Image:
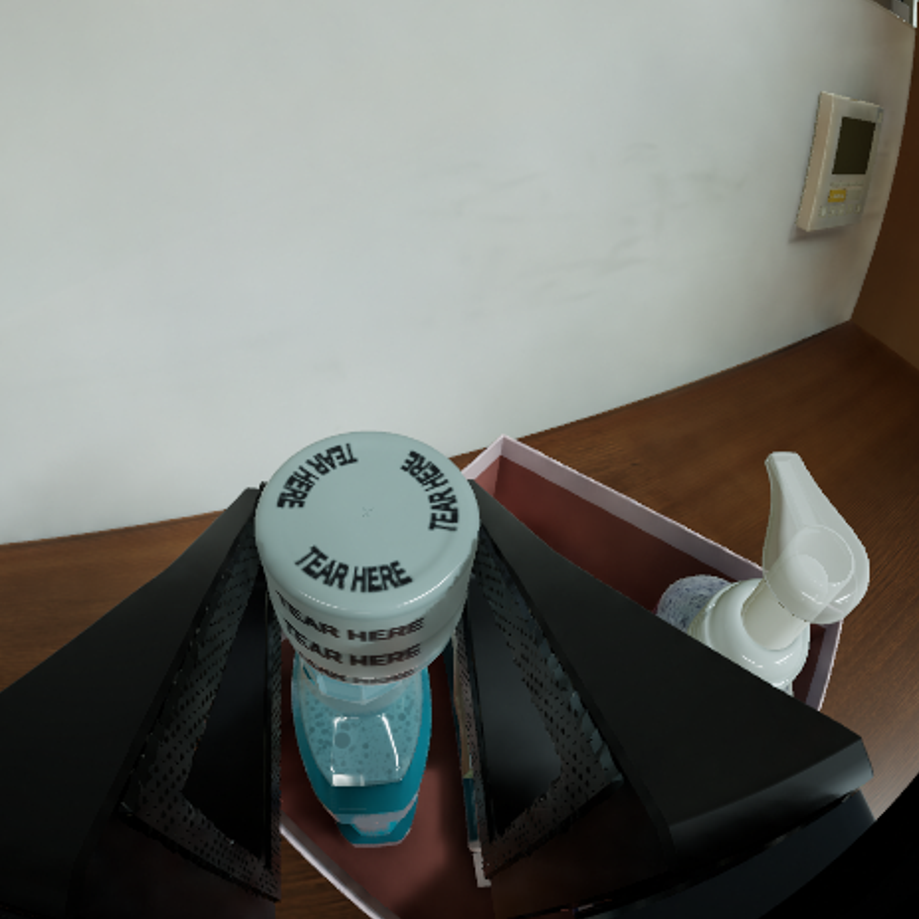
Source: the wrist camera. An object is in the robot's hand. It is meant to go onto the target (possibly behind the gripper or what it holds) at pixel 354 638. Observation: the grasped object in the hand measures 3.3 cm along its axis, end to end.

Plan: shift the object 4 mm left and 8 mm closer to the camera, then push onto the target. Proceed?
No. That move goes the wrong way. Tilt the object's top 6° farther from the camera, pivoting on its lower end. Shift the object 4 mm left and 8 mm farther from the camera. Then slide it straight on.
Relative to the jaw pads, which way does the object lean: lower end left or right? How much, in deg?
0°
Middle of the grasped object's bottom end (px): (369, 606)
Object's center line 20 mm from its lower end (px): (368, 554)
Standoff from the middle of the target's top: 28 mm
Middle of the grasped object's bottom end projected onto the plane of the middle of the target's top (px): (373, 665)
